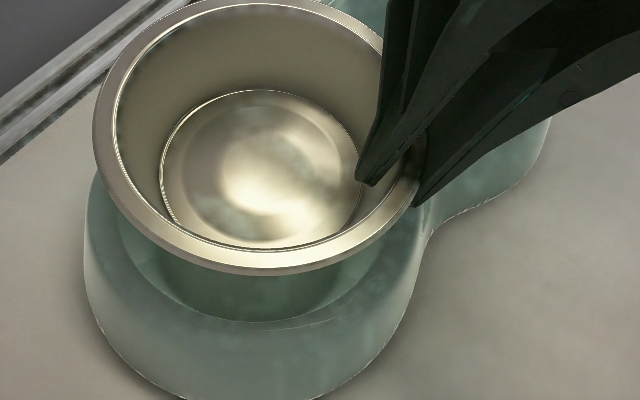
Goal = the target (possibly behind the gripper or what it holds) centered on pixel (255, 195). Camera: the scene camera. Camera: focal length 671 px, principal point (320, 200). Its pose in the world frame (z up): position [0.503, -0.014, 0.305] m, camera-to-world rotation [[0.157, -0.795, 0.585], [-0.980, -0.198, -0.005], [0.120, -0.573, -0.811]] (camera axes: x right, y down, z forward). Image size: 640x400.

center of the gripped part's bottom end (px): (263, 170)
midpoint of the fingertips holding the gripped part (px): (396, 193)
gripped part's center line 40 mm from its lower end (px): (265, 120)
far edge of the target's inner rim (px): (263, 95)
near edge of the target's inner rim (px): (245, 322)
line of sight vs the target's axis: 35.5°
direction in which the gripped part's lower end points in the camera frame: [-0.10, 0.47, 0.88]
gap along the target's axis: 8 mm
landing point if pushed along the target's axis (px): (262, 181)
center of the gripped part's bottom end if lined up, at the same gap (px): (256, 185)
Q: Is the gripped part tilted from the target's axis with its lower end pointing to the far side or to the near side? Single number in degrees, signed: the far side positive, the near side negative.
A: 7.4
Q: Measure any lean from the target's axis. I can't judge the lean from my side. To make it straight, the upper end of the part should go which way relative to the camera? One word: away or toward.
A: away
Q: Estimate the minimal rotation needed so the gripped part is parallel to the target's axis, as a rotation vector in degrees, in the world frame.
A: [0, 7, 0]
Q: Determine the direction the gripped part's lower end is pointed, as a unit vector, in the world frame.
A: [0.13, 0.00, -0.99]
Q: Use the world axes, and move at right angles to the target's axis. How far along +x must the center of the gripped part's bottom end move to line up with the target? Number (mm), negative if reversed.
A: -9
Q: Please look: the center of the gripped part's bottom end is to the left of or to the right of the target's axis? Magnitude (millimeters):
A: right, 3 mm
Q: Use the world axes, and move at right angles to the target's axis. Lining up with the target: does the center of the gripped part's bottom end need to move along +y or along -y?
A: +y
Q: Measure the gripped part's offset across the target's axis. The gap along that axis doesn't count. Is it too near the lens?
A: No
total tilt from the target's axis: 7.5°
